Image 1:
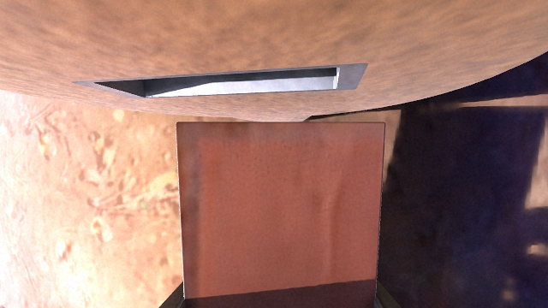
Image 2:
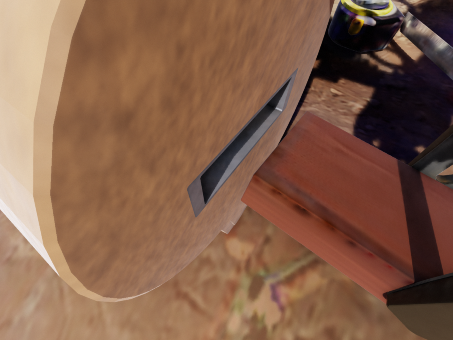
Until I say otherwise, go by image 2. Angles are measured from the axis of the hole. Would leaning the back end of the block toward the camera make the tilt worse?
No
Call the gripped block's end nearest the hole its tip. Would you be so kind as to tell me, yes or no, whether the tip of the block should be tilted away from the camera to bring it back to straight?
Yes
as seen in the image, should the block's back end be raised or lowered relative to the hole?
it should be raised.
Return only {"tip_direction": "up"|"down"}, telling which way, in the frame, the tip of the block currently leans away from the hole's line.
{"tip_direction": "up"}
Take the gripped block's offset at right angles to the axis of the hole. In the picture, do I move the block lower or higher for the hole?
Move it higher in the picture.
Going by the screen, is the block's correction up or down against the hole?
The correction is up on the screen.
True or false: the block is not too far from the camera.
False
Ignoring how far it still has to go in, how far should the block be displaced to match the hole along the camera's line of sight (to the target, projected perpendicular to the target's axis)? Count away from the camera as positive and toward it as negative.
-22 mm
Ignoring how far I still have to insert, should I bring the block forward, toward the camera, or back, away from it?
I should bring it forward.
